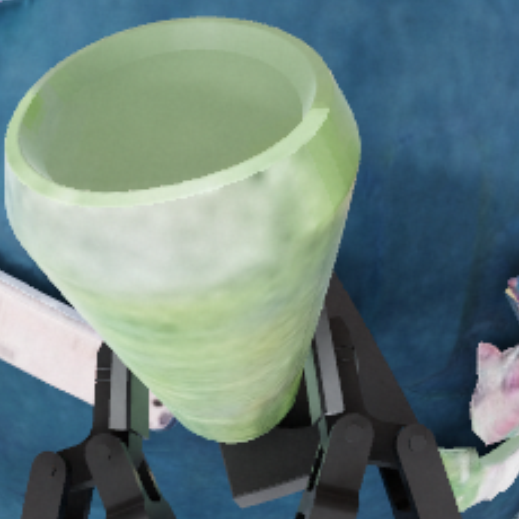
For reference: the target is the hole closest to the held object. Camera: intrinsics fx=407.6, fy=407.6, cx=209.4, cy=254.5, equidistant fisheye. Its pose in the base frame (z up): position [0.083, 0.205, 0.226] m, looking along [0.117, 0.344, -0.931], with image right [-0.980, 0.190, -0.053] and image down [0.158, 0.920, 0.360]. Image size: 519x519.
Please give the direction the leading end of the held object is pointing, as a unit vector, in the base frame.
[0.07, 0.82, -0.56]
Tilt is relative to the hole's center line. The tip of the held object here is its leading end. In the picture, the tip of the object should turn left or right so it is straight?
right
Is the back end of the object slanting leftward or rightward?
It slants rightward.
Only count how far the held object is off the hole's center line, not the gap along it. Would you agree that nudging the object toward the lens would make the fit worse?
Yes
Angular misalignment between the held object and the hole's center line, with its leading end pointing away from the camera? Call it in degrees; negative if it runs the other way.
11
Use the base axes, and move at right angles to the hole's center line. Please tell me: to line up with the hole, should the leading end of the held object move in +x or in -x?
-x
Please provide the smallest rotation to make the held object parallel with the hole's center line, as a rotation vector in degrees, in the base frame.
[11, 2, 4]
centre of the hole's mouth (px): (293,367)
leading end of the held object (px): (233,385)
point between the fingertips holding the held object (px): (221,329)
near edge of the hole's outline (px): (307,427)
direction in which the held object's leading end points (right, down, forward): [0.12, 0.56, 0.82]
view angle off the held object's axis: 17°
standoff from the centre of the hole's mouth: 7.1 mm
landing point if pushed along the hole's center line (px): (235,392)
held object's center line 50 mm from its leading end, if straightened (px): (211,320)
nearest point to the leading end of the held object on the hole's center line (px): (292,359)
